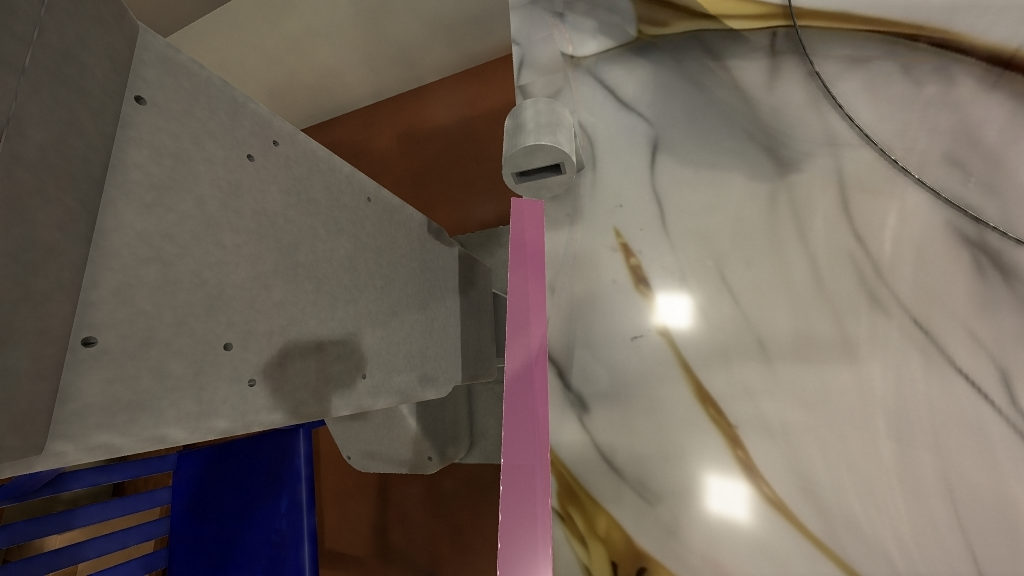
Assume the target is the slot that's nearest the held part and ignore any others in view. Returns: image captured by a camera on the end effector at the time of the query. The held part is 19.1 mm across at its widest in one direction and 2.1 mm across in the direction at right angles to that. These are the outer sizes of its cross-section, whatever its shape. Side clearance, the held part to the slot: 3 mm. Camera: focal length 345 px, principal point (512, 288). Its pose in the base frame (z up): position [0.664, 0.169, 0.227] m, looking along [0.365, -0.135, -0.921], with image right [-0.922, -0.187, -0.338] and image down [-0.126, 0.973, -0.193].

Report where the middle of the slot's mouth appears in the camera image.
(538, 173)
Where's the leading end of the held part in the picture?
(527, 199)
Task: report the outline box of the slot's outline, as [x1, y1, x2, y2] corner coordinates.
[514, 163, 562, 183]
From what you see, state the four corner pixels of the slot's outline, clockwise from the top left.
(514, 173), (559, 163), (562, 174), (519, 183)
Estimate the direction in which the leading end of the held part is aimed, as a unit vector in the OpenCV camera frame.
[0.03, -0.86, 0.50]
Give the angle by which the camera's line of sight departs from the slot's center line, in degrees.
45.0 degrees
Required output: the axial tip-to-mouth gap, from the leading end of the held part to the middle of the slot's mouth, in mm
5.2 mm
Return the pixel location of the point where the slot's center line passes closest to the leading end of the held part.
(538, 180)
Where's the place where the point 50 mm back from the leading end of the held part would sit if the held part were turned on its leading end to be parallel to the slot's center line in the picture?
(526, 274)
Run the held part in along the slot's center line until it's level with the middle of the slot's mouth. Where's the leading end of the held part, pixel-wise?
(527, 192)
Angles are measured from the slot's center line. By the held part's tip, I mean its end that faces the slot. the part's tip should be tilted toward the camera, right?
yes
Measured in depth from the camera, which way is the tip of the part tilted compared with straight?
Away from the camera
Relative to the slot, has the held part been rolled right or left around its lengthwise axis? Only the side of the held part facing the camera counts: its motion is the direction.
Right
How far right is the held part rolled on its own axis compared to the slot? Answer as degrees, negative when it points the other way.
+25.9
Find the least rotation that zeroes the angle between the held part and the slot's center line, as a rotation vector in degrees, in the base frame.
[-3, 0, -1]
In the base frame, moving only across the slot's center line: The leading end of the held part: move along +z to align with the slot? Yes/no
Yes
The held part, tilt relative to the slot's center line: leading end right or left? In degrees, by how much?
Left, 0.5 degrees
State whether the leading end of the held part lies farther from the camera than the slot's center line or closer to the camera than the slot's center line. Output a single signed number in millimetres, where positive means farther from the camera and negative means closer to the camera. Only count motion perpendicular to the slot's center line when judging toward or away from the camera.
+15.0
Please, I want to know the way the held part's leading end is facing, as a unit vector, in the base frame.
[0.27, -0.91, -0.31]
